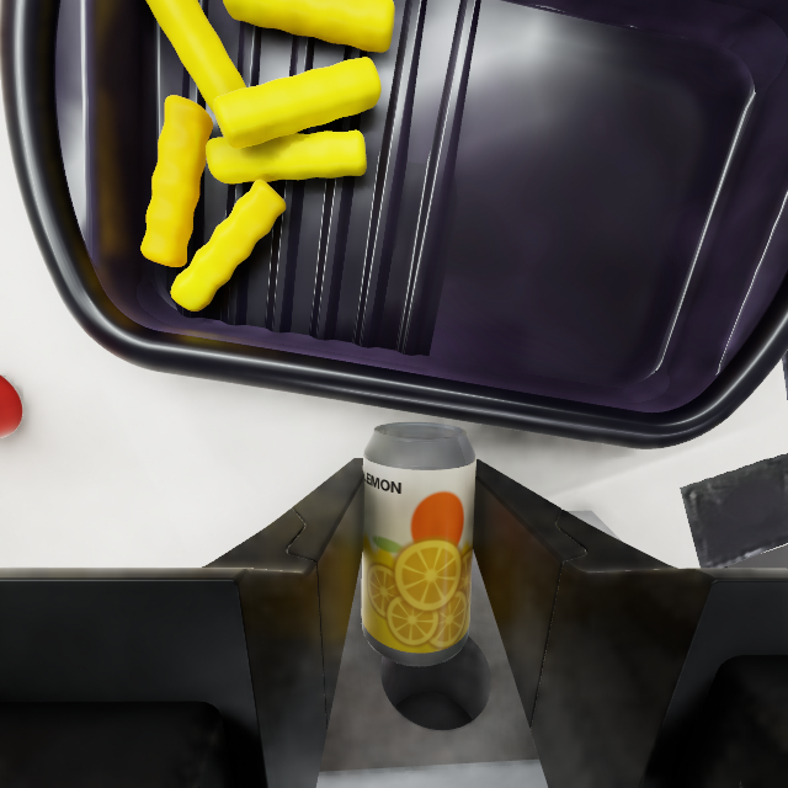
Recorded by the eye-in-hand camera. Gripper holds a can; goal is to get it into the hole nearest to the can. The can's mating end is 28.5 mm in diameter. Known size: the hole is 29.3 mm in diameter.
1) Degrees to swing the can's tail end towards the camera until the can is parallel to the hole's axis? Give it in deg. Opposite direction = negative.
10

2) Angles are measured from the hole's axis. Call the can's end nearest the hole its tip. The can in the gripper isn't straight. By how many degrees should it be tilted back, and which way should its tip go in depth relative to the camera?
10°, tip away from the camera

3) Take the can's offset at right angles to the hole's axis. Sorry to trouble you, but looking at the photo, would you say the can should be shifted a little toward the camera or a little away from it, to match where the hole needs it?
toward

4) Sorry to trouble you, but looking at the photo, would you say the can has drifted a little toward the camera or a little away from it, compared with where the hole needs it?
away

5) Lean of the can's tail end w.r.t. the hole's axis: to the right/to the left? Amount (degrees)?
Left, 1°

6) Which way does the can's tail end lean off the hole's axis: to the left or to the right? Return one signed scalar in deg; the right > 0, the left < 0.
-1
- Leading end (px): [414, 626]
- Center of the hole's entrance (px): [435, 668]
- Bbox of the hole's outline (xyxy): [380, 622, 491, 730]
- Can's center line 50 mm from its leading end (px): [419, 439]
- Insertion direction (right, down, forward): [-0.01, 0.97, 0.26]
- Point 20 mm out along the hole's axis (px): [437, 606]
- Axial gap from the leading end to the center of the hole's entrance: 1.11 cm
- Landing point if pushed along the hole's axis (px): [413, 658]
